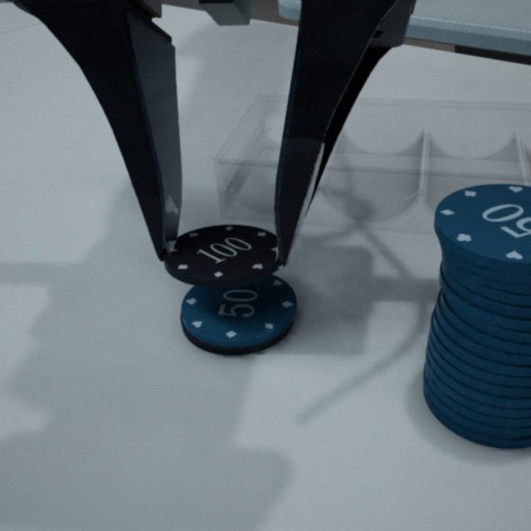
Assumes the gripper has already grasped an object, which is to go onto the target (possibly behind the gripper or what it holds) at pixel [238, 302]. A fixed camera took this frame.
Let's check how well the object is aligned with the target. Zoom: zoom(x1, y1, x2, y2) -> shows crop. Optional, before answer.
zoom(80, 170, 340, 430)
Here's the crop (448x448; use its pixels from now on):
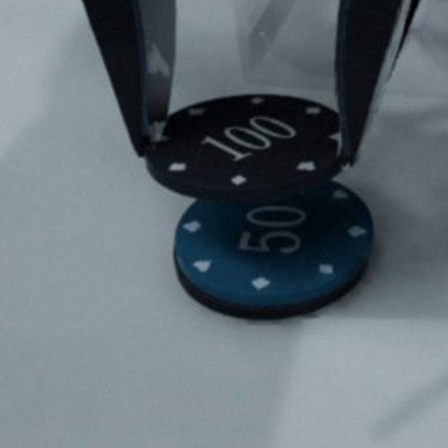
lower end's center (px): (249, 151)
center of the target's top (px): (273, 228)
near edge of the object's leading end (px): (254, 202)
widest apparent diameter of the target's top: 199 px
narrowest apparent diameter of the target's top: 122 px
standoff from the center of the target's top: 17 mm
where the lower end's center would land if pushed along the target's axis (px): (257, 225)
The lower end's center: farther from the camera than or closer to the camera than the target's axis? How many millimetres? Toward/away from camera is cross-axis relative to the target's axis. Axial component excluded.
2 mm farther
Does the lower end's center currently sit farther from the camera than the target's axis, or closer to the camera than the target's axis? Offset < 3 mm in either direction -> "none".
none
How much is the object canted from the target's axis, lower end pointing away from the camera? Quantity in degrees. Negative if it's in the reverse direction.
-6.3
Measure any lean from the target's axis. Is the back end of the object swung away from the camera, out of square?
Yes
